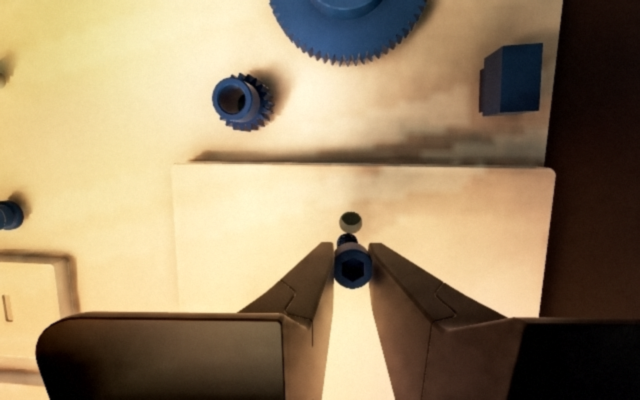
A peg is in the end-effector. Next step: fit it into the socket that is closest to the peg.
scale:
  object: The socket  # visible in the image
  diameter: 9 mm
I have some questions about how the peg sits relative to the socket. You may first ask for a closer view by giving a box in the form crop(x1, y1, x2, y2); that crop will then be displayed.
crop(290, 180, 390, 280)
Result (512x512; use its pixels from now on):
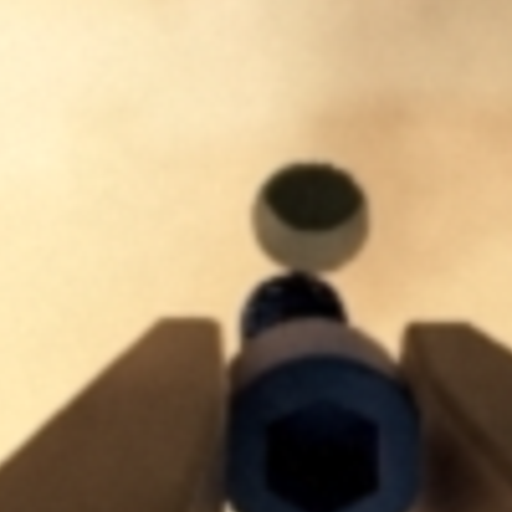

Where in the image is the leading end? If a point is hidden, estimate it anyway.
(292, 323)

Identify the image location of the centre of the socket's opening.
(311, 218)

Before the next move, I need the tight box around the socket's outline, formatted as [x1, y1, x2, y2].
[253, 162, 369, 273]

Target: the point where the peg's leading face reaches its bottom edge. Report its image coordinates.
(292, 375)

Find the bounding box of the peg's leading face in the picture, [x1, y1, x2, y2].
[238, 269, 347, 375]

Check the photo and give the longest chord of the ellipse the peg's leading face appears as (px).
109

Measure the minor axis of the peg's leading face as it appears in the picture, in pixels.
104

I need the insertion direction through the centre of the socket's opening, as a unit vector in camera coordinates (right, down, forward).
[0.11, -0.16, 0.98]

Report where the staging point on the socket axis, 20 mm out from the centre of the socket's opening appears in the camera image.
(305, 285)

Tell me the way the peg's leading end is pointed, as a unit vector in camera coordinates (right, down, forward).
[0.02, -0.16, 0.99]

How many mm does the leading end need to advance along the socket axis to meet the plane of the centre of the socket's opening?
Can't tell exactly when looking along the axis: roughly 5 to 19 mm. A look from the side would settle it.

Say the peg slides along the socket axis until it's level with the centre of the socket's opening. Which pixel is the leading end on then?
(295, 295)

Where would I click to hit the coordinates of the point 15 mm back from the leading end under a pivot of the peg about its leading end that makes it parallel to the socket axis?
(286, 387)

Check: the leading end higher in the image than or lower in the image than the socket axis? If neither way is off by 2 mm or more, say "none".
Lower

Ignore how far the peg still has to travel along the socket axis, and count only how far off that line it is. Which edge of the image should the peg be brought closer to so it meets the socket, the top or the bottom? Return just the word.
top

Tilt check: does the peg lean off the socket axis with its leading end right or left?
Left

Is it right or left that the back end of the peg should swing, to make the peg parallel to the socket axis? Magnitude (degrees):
5° left
